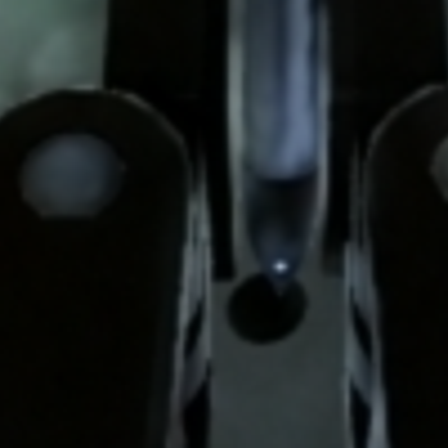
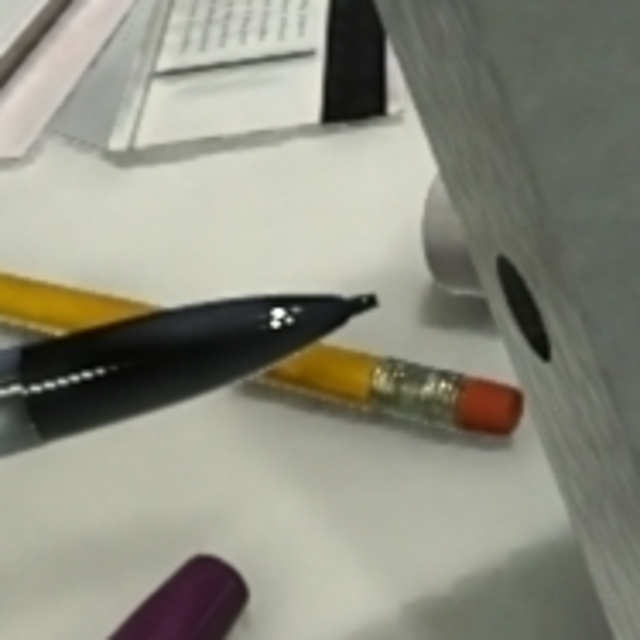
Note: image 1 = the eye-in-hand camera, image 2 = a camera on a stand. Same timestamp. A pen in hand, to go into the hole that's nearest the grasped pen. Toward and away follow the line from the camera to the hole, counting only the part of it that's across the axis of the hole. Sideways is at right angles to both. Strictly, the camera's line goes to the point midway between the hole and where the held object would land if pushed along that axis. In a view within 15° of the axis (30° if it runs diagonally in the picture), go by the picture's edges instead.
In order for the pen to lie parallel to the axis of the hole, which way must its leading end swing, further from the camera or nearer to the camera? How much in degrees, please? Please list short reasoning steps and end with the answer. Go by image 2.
If it were straight, the pen would be seen about 81° from end-on
It's seen about 93° from end-on
Its back end leans 93 - 81 = 12° further from the camera, so its leading end points nearer to the camera
=> 12° further
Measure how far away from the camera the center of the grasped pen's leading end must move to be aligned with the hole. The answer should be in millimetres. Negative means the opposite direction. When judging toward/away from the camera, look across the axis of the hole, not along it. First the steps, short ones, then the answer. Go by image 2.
Image 2: leading end at [377, 299], hole at [523, 308]
Image 1: leading end at [280, 287], hole at [266, 307]
Let g be the gap along the axis, d the offset away from image 2's camera, and s the offset downward in image 2
s ≈ -5.6 mm
In image 2 it looks 10.5 mm out along the axis: 0.97 g + 0.23 d = 10.5
In image 1 it looks 2.4 mm across the axis (right is positive): 0.98 d - 0.21 s = 2.4
Solving: g = 10.5 mm, d = 1.2 mm
=> -1.2
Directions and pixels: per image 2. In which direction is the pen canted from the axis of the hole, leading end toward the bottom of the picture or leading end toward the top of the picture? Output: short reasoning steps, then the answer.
Leading end at [377, 299]
30 mm back along its center line: [19, 399]
If it were straight, that would be at [25, 456]
The difference has a component of 57.2 px toward the top of the picture
At about 12.65 px/mm, that's 57.2 / 12.65 = 4.5 mm
Its back end leans asin(4.5 / 30) = 9° that way, so its leading end points toward the bottom of the picture
=> Down
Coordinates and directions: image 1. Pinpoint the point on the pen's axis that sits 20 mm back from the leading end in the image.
[280, 191]
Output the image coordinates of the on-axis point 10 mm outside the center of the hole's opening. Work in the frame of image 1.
[243, 266]
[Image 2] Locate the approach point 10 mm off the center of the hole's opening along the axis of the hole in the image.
[413, 358]
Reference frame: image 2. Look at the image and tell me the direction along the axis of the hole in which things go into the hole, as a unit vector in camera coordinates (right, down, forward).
[0.89, -0.38, 0.25]
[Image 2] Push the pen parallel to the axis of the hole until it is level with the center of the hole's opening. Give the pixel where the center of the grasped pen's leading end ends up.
[492, 248]
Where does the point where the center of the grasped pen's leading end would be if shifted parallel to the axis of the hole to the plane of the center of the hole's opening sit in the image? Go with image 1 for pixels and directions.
[304, 329]
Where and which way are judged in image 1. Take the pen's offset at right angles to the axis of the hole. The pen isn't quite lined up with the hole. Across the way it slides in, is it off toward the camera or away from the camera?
toward
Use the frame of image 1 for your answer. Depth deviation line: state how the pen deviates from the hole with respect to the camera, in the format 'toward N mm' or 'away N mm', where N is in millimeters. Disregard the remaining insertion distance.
toward 5.1 mm
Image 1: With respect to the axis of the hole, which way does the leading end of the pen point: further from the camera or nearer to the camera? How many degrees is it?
6° further
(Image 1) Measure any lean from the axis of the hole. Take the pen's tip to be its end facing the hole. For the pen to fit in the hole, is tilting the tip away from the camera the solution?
No
